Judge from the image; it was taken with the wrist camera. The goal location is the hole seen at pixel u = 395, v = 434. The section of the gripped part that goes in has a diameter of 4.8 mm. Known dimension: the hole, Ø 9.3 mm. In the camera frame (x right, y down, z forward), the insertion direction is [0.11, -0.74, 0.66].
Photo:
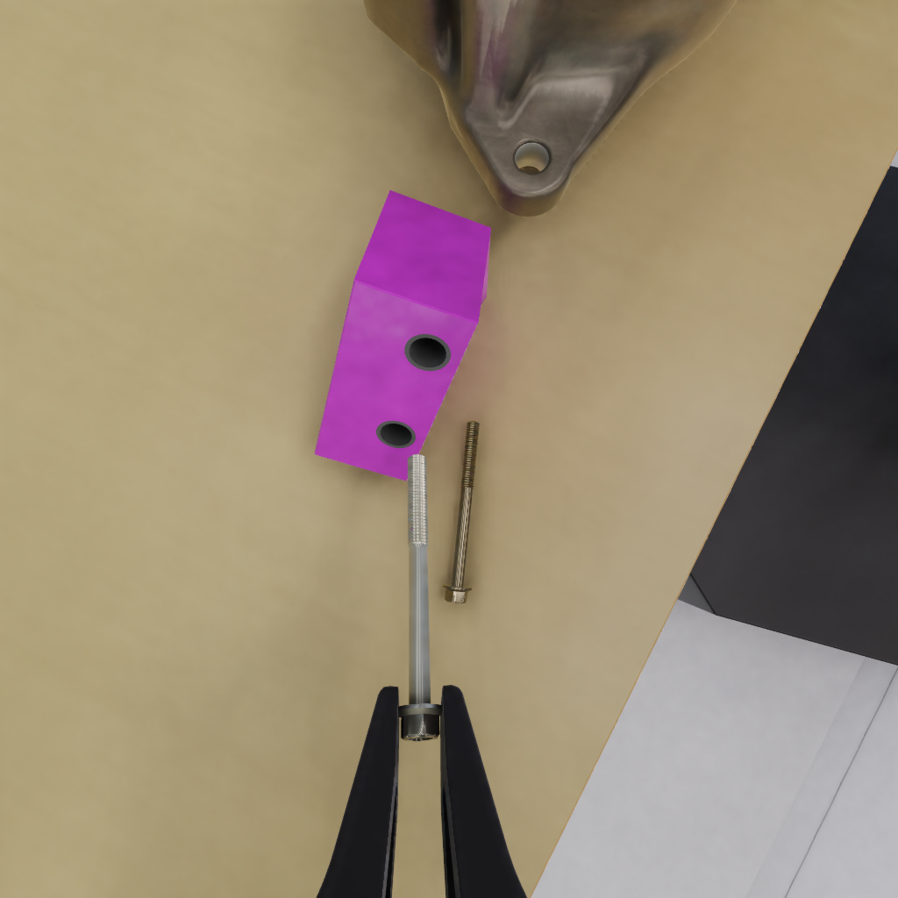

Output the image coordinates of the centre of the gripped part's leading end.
(417, 457)

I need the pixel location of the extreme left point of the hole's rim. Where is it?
(380, 431)

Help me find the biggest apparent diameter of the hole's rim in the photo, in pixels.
33

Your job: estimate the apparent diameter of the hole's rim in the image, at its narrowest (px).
21

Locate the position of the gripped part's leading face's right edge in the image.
(426, 458)

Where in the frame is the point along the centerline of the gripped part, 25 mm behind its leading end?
(418, 549)

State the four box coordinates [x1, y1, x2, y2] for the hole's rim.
[379, 423, 411, 445]

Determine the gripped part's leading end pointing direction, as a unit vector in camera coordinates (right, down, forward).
[-0.04, -0.83, 0.55]

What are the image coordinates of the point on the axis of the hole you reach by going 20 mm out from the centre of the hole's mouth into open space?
(382, 489)

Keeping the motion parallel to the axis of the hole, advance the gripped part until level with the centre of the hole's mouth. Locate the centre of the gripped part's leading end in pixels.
(426, 408)

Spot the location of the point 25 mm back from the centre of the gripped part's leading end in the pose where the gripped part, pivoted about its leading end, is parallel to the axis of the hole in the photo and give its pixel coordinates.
(400, 541)

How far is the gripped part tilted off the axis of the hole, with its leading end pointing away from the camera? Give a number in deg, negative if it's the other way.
-6

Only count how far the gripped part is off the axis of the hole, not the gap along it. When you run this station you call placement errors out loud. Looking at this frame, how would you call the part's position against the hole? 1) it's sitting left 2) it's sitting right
2

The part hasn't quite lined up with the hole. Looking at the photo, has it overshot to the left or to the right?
It has overshot to the right.

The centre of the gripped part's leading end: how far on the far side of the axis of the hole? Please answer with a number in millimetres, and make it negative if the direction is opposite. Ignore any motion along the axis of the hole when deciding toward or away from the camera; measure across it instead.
-13.2
